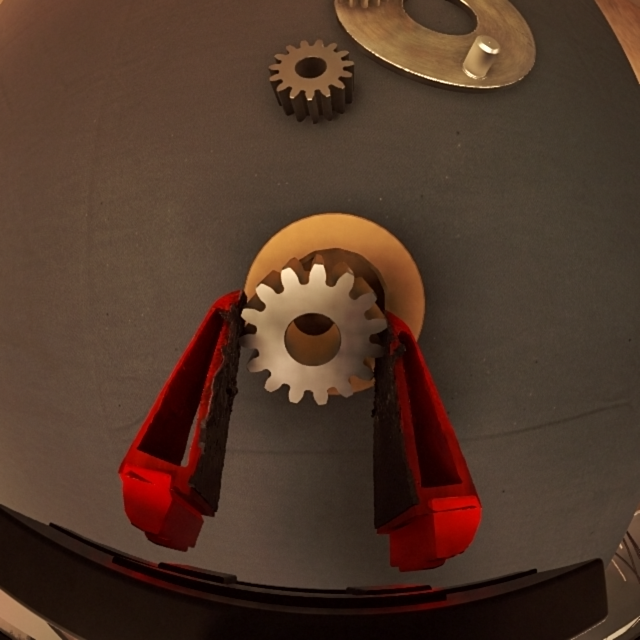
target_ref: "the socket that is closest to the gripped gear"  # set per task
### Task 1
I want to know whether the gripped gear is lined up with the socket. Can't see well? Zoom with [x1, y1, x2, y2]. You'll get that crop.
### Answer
[130, 130, 420, 420]
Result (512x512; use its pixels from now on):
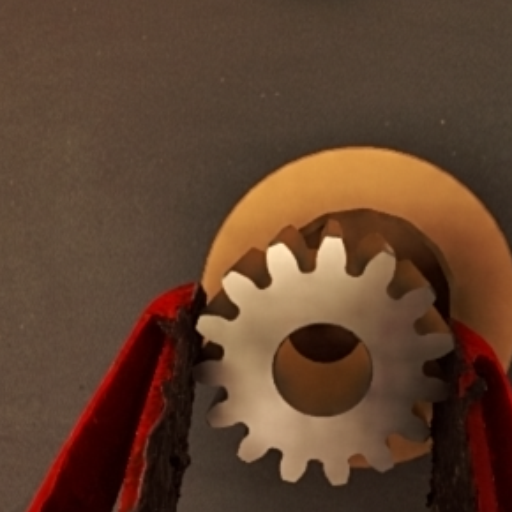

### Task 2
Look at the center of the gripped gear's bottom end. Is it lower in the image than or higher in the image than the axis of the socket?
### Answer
Lower

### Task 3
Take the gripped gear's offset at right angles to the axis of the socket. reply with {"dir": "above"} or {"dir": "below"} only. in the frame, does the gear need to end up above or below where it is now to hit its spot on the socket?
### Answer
{"dir": "above"}

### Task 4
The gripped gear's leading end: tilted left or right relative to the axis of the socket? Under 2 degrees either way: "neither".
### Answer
Left

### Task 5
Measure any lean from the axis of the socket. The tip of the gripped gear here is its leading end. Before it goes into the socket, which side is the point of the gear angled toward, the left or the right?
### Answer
It's angled toward the left.

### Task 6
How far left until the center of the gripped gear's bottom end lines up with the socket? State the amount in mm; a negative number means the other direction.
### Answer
-6

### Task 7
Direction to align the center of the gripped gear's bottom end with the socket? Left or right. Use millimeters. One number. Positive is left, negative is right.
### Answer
-6

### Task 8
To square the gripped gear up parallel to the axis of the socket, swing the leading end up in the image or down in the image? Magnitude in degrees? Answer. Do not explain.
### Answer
Down, 10.9 degrees

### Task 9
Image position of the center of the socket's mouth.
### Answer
(358, 309)

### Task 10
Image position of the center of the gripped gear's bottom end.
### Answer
(324, 326)

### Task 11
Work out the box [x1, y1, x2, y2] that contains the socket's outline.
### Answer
[258, 209, 458, 408]

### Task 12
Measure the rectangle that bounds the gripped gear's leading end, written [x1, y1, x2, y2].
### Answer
[219, 219, 429, 422]

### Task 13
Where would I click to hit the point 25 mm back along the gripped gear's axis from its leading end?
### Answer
(322, 370)

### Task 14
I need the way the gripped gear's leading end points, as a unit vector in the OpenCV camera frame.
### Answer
[0.00, -0.29, 0.96]

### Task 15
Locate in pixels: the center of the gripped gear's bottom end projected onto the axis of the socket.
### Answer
(356, 312)

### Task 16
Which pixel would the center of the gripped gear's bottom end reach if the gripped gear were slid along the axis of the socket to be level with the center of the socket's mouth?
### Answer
(329, 322)

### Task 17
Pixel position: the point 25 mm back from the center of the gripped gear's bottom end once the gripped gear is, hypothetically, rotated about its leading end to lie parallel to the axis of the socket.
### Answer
(309, 340)
